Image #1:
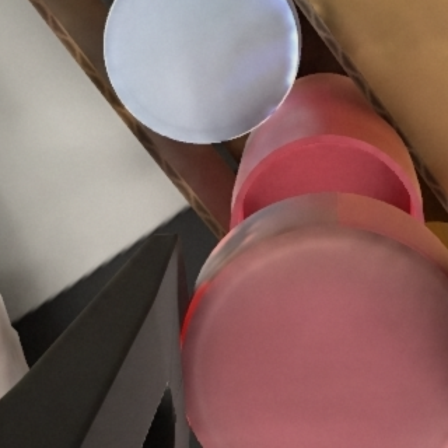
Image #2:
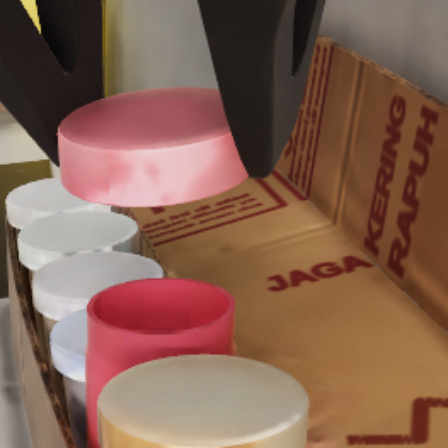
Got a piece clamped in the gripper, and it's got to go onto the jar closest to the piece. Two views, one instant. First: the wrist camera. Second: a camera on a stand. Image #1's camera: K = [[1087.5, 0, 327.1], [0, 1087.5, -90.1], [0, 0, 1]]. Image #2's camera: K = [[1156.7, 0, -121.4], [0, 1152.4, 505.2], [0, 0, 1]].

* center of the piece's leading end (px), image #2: (156, 171)
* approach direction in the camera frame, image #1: [-0.01, -0.05, 1.00]
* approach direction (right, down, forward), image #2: [0.11, 0.84, 0.53]
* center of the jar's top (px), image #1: (327, 231)
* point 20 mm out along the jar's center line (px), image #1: (329, 293)
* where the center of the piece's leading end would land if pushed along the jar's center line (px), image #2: (154, 309)
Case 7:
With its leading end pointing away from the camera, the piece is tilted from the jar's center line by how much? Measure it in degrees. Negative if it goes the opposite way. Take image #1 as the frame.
-3
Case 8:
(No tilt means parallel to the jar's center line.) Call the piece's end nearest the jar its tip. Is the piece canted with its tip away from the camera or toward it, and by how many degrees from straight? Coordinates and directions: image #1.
Tip toward the camera, 3°
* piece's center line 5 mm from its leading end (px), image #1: (330, 353)
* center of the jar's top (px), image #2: (160, 304)
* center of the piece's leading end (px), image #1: (330, 329)
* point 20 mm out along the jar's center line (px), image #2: (161, 190)
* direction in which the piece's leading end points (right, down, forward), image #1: [-0.01, -0.11, 0.99]
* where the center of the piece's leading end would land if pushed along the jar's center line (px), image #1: (328, 248)
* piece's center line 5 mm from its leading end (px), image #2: (156, 140)
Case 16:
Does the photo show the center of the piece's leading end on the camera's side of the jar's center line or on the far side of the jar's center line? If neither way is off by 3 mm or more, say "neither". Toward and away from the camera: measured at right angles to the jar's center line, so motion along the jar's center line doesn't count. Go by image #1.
neither
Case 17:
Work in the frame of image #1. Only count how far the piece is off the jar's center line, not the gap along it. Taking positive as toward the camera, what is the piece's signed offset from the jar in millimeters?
-2.3 mm
